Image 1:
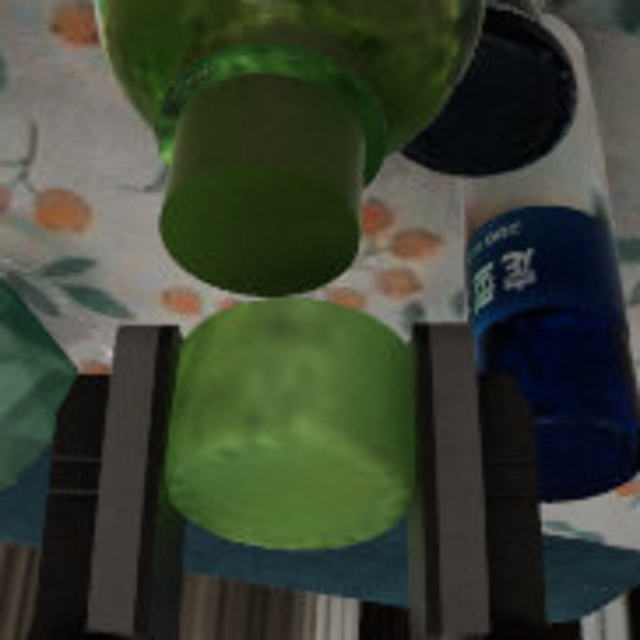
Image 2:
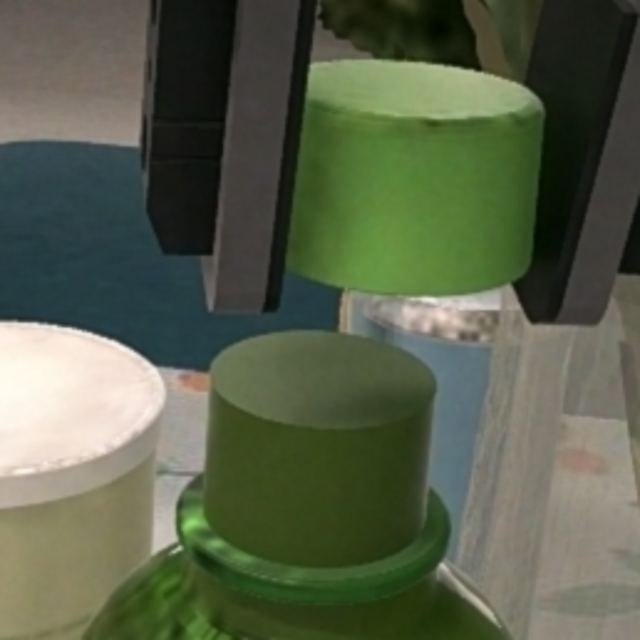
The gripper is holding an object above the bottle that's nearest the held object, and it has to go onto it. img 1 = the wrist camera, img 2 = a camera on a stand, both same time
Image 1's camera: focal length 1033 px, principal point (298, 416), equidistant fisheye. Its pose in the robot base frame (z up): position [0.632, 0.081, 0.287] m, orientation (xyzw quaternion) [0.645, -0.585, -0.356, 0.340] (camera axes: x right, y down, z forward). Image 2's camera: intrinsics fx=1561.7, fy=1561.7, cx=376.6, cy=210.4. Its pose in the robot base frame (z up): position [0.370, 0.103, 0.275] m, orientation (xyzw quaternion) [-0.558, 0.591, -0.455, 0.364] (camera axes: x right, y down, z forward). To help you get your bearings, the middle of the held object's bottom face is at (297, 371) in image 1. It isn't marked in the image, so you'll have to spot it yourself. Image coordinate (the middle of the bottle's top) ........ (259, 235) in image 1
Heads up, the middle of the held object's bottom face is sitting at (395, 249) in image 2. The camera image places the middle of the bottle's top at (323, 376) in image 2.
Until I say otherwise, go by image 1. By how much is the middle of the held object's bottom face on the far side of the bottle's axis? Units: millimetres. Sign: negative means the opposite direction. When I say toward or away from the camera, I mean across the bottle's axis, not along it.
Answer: 4.6
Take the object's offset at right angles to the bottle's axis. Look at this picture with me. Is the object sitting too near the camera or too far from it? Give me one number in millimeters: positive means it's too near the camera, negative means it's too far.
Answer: -4.6 mm
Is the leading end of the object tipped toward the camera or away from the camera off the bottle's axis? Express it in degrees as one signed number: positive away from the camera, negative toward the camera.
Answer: 1
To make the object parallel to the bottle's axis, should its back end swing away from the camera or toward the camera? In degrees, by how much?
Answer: away, 1°
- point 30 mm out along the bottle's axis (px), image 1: (237, 436)
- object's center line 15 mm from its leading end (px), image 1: (289, 477)
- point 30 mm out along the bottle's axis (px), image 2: (342, 122)
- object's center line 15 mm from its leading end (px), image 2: (406, 115)
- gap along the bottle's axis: 17.4 mm
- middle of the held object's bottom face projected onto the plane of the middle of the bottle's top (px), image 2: (383, 395)
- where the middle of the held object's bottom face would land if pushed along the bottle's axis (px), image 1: (305, 262)
